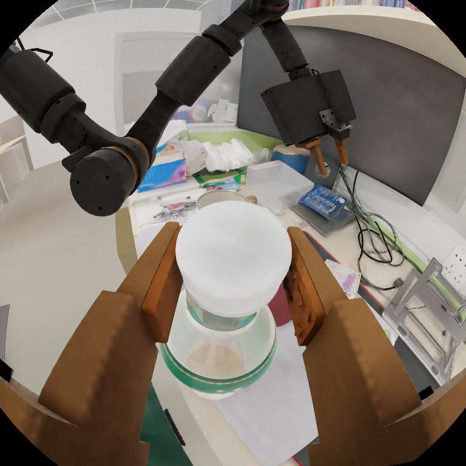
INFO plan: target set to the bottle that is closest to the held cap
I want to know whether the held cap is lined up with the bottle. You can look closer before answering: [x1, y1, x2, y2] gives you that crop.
[160, 190, 340, 370]
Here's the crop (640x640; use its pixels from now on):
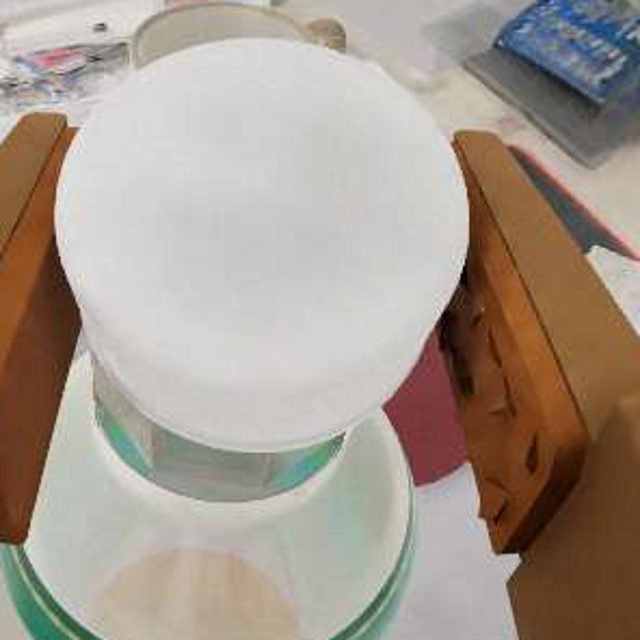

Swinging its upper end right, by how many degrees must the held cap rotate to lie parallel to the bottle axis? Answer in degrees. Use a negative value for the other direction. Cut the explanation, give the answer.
2

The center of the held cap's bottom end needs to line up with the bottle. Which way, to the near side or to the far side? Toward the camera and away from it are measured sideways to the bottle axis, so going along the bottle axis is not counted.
Near side

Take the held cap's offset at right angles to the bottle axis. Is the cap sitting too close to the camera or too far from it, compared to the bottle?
Too far

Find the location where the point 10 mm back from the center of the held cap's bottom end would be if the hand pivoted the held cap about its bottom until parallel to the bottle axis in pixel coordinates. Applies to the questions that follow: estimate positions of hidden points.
(270, 200)

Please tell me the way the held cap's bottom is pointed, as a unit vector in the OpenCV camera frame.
[-0.04, 0.58, 0.82]

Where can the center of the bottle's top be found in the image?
(230, 330)

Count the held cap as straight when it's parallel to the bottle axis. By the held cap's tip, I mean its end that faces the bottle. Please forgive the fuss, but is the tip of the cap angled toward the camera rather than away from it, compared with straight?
No

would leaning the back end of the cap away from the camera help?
yes

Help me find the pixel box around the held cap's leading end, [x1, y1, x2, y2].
[82, 141, 429, 453]

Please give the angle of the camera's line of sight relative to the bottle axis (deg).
35

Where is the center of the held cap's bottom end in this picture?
(256, 281)

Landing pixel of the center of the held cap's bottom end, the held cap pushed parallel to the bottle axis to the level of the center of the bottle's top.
(251, 311)
